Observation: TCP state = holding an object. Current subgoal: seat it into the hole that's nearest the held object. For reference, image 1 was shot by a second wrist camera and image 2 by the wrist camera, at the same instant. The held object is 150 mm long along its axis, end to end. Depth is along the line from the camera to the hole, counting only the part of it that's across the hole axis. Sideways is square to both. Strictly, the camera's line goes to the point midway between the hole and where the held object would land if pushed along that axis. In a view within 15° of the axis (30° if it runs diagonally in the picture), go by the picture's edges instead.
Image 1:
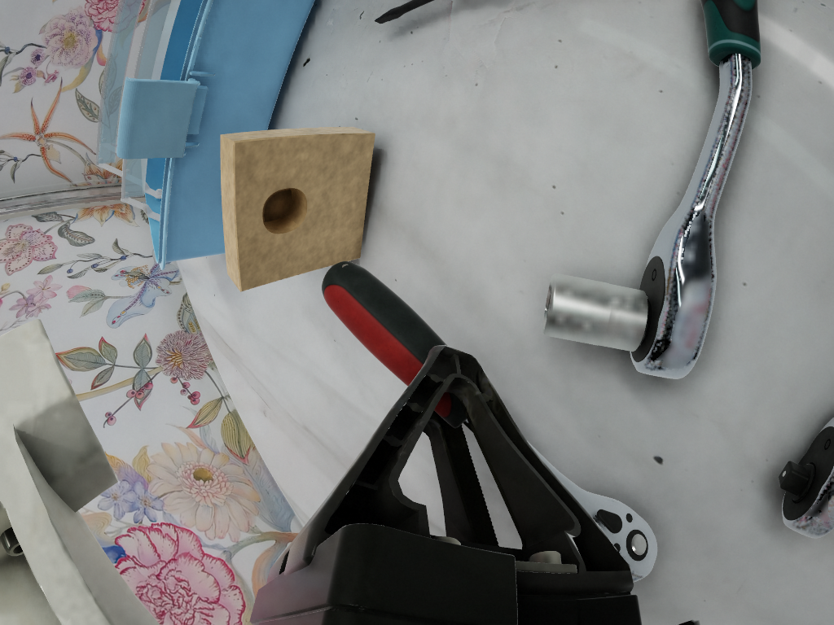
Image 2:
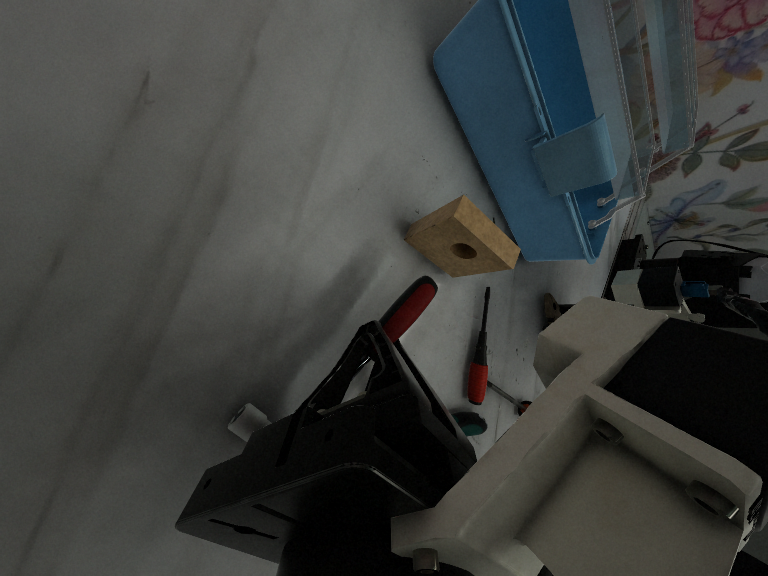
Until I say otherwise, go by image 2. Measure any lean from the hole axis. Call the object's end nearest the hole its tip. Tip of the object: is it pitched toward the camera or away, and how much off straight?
Away, 2.3°

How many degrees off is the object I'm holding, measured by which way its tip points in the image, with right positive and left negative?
16.5°

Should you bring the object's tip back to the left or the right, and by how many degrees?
The left, 16.5°

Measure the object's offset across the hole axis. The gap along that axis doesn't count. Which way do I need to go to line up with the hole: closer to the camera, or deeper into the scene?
Deeper into the scene.

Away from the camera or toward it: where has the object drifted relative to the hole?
Toward it
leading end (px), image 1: (332, 273)
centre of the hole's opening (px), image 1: (285, 211)
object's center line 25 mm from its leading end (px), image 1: (378, 319)
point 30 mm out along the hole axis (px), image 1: (322, 238)
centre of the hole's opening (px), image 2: (463, 251)
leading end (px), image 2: (431, 280)
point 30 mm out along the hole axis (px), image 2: (448, 285)
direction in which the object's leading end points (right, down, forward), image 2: [0.68, -0.69, 0.24]
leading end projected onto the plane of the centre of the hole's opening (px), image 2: (449, 242)
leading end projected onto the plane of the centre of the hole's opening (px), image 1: (290, 238)

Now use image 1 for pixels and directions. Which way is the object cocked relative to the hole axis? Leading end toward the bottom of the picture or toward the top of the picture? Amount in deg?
6.0° up

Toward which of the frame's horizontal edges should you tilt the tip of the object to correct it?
Toward the bottom edge

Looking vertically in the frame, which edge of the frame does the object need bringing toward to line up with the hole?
The top edge
